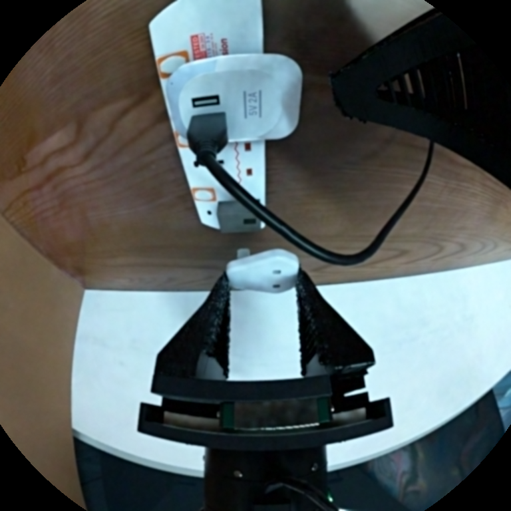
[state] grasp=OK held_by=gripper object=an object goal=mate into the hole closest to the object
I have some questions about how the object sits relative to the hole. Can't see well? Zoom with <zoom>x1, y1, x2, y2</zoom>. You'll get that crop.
<zoom>200, 170, 310, 280</zoom>
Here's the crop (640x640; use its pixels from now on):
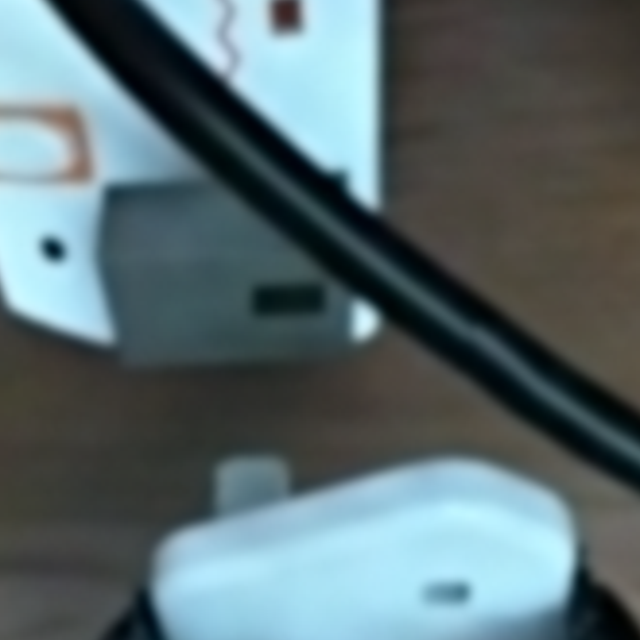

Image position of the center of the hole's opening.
(288, 299)

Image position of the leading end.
(253, 462)

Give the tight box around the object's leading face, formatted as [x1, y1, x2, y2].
[221, 452, 286, 472]

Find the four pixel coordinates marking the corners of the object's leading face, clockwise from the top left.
(221, 455), (283, 452), (286, 470), (225, 472)

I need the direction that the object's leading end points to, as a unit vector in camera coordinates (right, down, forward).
[0.00, -0.82, 0.58]

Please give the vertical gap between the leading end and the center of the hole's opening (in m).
0.034

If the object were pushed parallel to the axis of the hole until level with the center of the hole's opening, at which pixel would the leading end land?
(254, 263)

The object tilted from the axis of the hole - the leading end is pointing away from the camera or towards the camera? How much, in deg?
3 degrees away

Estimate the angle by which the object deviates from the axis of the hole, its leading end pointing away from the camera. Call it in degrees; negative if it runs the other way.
3

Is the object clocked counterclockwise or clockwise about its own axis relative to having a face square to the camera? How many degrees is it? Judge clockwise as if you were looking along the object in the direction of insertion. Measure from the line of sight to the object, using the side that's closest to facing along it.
8 degrees counterclockwise

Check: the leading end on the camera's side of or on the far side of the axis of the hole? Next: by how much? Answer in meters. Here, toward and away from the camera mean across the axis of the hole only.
0.008 m to the camera's side
